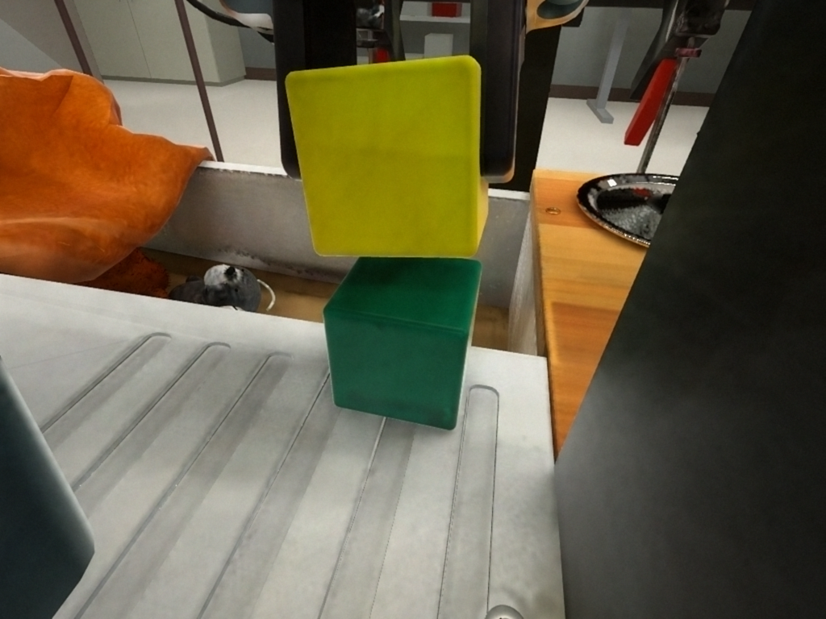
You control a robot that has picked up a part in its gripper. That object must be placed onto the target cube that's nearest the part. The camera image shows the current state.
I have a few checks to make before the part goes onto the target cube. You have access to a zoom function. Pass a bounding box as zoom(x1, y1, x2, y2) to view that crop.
zoom(160, 0, 620, 460)
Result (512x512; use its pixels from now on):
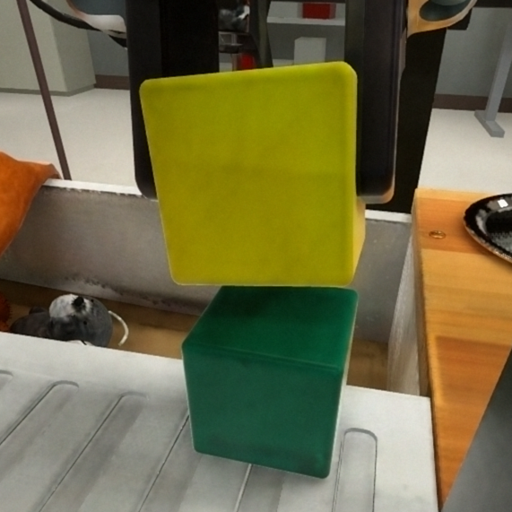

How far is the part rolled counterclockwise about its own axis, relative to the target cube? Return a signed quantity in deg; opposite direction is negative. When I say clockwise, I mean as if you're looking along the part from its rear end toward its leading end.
1

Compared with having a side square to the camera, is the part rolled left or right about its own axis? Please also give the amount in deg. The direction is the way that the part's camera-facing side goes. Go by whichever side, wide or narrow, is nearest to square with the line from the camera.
14° left

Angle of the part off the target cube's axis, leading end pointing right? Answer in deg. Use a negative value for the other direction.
5

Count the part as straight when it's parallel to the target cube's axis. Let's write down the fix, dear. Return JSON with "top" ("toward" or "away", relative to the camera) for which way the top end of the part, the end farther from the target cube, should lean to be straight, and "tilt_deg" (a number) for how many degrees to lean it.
{"top": "toward", "tilt_deg": 12}

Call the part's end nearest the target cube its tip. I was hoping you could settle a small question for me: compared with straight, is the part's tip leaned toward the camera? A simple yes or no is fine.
Yes

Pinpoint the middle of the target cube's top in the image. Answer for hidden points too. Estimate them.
(278, 312)

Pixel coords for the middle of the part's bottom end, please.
(278, 262)

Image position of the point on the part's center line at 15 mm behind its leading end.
(273, 175)

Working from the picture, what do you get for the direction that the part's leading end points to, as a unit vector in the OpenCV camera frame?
[0.06, 0.90, 0.42]

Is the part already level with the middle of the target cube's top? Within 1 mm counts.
No

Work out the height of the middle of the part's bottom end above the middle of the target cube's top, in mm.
10.8

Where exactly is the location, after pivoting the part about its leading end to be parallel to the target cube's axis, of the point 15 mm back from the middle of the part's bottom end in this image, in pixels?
(280, 178)

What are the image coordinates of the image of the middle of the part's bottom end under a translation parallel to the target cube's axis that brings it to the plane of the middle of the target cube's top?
(277, 312)
